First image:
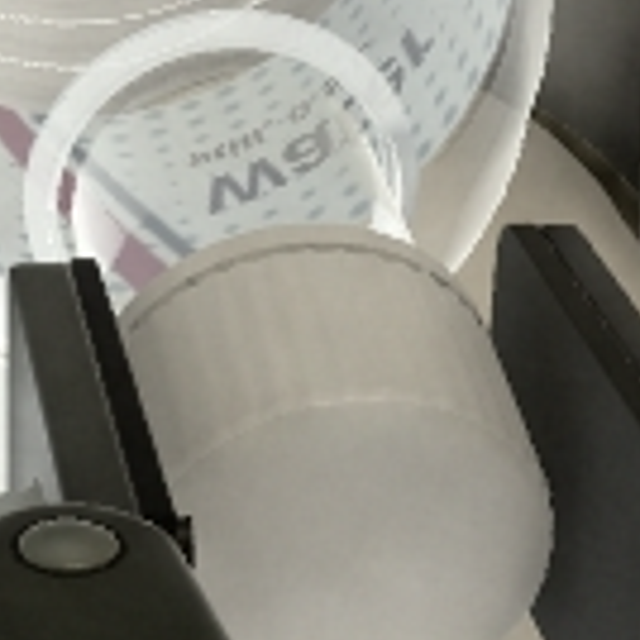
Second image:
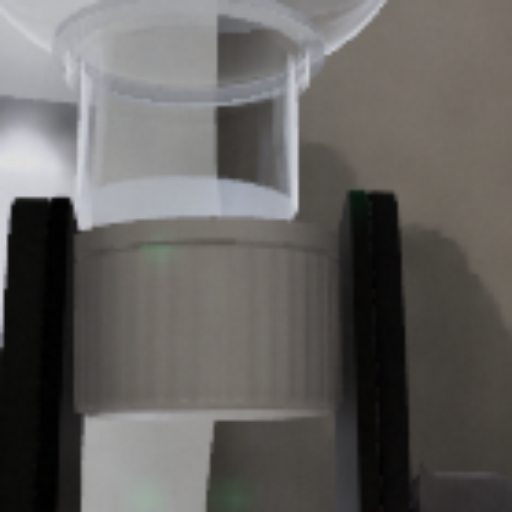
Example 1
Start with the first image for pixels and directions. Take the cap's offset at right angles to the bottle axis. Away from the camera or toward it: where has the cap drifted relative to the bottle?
Away from it
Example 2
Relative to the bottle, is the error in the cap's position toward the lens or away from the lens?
Away from the lens
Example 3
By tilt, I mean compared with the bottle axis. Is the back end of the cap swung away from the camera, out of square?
Yes
